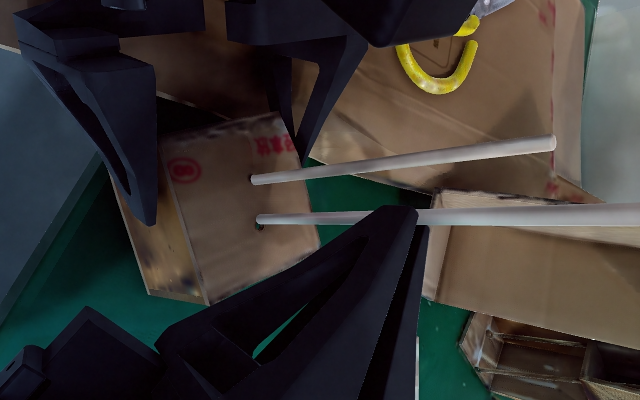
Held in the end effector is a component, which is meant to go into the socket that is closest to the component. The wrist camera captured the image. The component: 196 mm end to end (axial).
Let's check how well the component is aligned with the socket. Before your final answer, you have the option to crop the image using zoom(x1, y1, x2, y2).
zoom(220, 160, 320, 260)
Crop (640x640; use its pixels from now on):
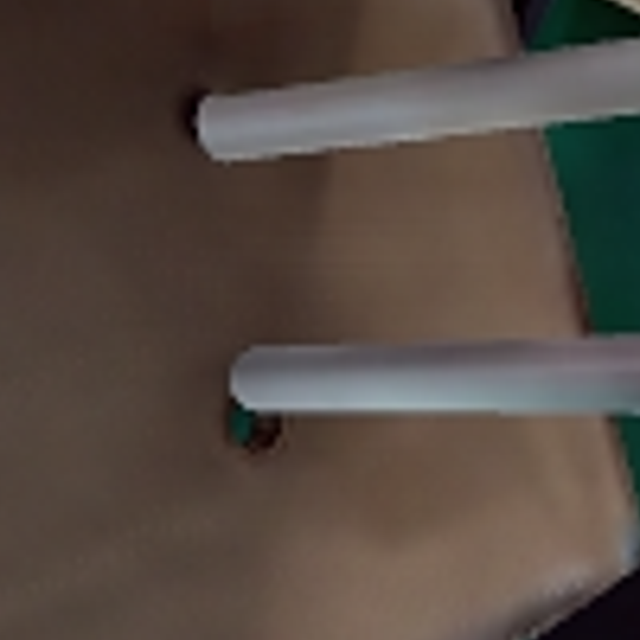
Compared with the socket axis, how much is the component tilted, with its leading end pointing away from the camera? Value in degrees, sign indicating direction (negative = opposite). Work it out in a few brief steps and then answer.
If it were straight, the component would be seen about 34° from end-on
It's seen about 27° from end-on
Its tail end leans 34 - 27 = 7° nearer to the camera, so its leading end points further from the camera
Answer: 7
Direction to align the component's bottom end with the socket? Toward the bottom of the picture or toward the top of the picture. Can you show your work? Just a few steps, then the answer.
Leading end at (253, 379), socket at (257, 422)
Gap along the axis ≈ 0.8 mm
Pushed straight in, it lands at (247, 379)
Its miss has a component of 43.1 px toward the top of the picture
Scale that way ≈ 13.18 px/mm
Offset = 43.1 / 13.18 = 3.3 mm
Answer: Down
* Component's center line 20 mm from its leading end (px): (383, 377)
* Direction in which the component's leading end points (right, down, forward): [-0.57, 0.04, 0.82]
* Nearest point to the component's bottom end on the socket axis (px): (263, 422)
